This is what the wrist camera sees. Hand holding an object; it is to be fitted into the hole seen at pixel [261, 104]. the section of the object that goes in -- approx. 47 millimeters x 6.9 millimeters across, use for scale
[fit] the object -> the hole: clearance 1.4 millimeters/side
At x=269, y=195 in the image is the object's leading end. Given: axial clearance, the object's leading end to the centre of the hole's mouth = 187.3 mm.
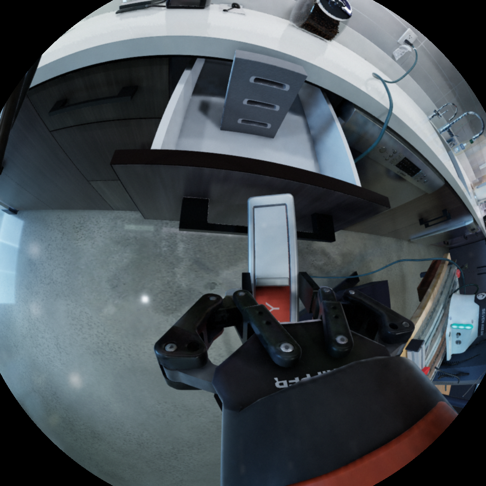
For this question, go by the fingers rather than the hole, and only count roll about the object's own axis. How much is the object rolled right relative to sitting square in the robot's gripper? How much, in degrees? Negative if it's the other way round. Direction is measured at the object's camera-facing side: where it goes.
-17
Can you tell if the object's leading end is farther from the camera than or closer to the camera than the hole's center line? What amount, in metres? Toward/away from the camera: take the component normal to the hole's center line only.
0.0239 m closer
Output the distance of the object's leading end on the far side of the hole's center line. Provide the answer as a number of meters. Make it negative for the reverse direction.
-0.0239
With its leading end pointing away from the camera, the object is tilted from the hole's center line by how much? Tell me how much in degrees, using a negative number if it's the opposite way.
-2
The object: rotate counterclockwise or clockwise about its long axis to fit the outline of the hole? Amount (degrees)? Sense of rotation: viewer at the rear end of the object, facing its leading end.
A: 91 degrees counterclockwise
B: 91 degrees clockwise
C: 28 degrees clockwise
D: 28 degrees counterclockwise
C
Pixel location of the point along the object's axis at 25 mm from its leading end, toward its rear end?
x=271, y=218
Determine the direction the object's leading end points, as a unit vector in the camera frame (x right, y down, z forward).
[0.00, -0.98, 0.20]
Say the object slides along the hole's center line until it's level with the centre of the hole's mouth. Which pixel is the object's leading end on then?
x=260, y=93
